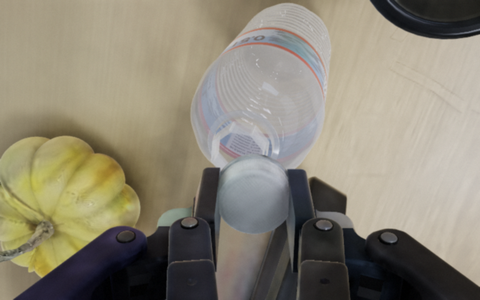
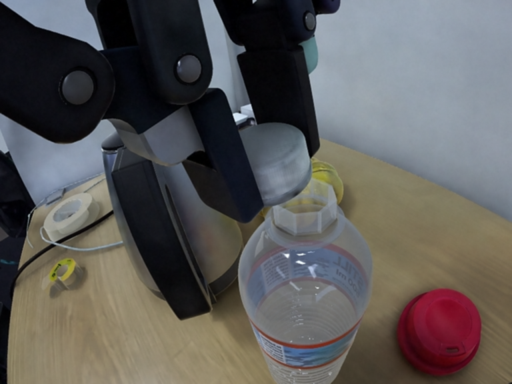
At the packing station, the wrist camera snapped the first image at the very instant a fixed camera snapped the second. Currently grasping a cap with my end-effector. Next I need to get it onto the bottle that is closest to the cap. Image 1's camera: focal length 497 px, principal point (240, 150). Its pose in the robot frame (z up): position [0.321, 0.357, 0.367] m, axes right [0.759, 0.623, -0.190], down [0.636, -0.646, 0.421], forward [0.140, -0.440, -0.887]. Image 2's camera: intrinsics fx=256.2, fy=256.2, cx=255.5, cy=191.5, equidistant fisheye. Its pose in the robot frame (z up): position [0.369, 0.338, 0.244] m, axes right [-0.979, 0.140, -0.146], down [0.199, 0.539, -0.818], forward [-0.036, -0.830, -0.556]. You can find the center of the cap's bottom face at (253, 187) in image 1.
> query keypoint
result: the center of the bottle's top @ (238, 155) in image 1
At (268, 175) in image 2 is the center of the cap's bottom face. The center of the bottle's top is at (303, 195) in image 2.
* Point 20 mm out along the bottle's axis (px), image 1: (227, 179)
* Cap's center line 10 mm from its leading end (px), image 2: (260, 150)
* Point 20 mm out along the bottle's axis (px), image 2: (300, 142)
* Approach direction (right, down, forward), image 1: [0.19, -0.42, 0.89]
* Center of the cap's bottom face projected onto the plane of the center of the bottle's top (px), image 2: (271, 200)
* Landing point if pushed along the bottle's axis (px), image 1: (258, 175)
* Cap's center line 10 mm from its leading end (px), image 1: (254, 200)
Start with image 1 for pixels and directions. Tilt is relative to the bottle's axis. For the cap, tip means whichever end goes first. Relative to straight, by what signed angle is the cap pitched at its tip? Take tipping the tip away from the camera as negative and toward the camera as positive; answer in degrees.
-4°
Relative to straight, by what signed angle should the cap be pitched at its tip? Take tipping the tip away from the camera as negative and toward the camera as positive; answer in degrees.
+4°
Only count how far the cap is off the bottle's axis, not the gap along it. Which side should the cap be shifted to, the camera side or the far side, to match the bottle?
The camera side, 4.8 mm.
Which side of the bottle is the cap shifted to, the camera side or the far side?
The far side, 4.8 mm.
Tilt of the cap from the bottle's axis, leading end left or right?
Left
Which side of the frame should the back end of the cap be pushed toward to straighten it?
Left
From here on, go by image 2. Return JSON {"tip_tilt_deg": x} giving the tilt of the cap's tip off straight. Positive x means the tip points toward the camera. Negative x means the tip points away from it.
{"tip_tilt_deg": -8}
